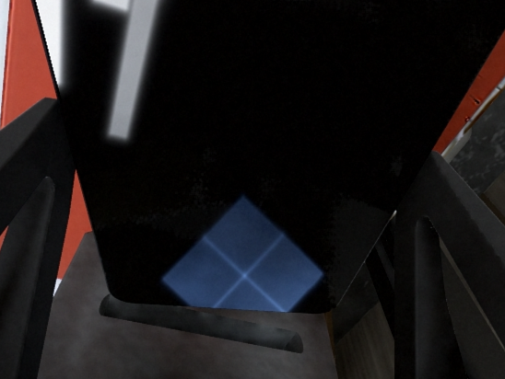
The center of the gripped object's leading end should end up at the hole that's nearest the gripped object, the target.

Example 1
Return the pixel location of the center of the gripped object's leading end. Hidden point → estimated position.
(227, 301)

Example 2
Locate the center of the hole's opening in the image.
(211, 324)

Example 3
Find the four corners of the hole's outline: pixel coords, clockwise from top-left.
(105, 291), (301, 332), (304, 354), (96, 314)

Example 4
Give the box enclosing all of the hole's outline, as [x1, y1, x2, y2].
[96, 291, 304, 354]

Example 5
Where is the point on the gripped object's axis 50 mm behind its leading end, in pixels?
(244, 206)

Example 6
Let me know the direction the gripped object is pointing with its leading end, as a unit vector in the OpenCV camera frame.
[-0.19, 0.68, 0.71]

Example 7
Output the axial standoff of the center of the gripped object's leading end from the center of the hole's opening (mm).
18 mm

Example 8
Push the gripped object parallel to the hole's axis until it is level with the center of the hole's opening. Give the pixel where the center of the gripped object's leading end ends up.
(211, 329)

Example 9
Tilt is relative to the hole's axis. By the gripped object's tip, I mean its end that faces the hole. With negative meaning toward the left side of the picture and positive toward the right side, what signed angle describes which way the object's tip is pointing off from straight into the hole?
+10°

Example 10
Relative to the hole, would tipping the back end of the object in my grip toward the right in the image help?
Yes

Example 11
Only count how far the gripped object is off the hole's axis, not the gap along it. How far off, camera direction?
2 mm too close to the camera.

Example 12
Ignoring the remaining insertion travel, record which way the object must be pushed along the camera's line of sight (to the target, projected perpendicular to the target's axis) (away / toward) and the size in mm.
Away, 2 mm

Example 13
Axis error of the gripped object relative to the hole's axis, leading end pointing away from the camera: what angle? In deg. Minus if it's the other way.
15

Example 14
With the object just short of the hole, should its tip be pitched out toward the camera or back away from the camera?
Out toward the camera

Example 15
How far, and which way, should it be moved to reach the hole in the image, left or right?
1 mm left

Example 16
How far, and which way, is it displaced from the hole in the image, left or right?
1 mm right
